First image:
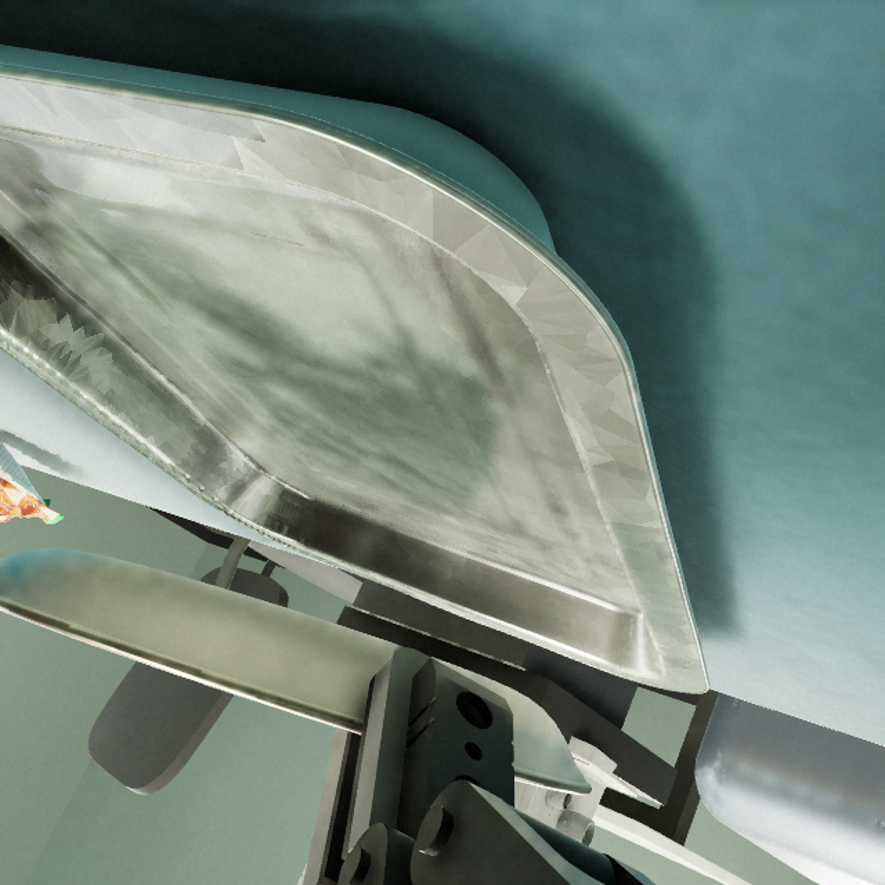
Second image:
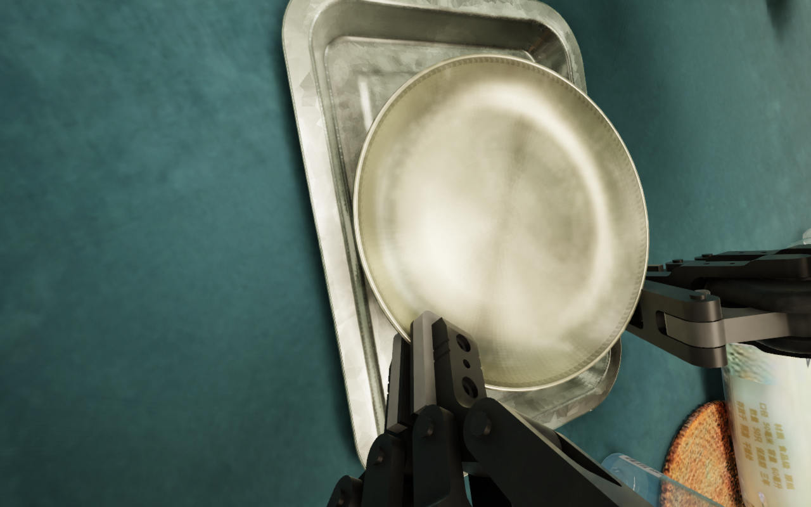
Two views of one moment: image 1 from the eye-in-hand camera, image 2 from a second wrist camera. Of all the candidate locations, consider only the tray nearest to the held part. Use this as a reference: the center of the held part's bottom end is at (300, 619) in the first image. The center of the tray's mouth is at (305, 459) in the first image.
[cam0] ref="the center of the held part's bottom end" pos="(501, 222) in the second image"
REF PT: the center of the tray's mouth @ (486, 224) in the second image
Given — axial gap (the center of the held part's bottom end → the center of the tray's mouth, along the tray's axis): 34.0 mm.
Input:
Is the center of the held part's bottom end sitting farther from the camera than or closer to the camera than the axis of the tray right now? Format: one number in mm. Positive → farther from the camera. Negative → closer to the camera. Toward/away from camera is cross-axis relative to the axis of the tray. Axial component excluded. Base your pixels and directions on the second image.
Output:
-18
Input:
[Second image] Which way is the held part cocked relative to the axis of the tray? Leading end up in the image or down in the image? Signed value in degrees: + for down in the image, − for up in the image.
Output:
6
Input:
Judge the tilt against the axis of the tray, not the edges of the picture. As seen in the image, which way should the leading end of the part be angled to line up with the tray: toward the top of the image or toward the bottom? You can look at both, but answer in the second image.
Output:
top
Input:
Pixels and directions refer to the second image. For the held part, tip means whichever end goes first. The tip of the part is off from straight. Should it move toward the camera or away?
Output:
toward
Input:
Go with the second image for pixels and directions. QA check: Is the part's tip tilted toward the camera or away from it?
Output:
The tip is tilted 6° away from the camera.
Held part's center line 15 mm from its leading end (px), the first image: (277, 687)
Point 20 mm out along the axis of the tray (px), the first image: (266, 536)
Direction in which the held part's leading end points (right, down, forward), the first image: [0.29, -0.93, 0.24]
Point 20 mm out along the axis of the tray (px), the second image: (511, 220)
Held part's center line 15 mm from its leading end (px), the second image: (522, 215)
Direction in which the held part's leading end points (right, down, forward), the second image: [-0.30, 0.11, 0.95]
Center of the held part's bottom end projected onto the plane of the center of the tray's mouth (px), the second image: (459, 228)
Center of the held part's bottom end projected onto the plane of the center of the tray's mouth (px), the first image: (368, 482)
